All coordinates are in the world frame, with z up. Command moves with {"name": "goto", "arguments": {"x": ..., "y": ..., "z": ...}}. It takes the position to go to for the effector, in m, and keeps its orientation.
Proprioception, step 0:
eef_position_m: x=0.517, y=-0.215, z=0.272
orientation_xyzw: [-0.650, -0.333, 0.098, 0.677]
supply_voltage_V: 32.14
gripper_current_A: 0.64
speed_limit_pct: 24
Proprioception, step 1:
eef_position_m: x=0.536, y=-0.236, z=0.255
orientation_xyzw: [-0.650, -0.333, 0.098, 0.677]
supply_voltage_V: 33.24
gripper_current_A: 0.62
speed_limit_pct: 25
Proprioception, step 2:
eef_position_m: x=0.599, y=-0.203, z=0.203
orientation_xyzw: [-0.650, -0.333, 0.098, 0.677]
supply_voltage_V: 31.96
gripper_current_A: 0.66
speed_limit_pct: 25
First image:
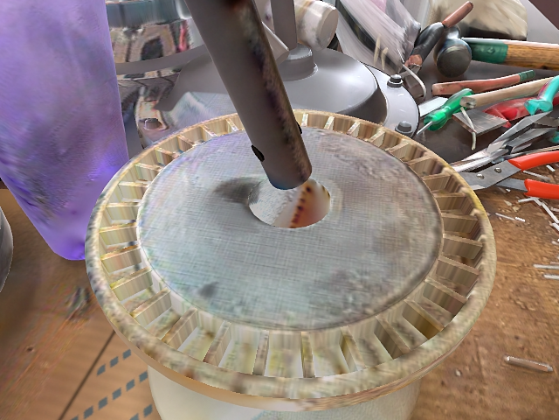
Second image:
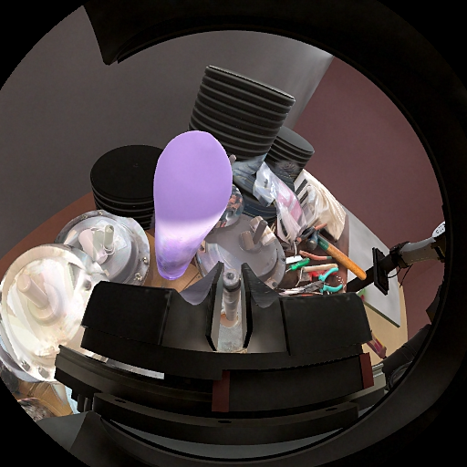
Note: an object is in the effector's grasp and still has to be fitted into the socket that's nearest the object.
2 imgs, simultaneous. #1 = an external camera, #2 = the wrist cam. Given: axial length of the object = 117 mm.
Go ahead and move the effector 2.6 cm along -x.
{"name": "goto", "arguments": {"x": 0.573, "y": -0.203, "z": 0.203}}
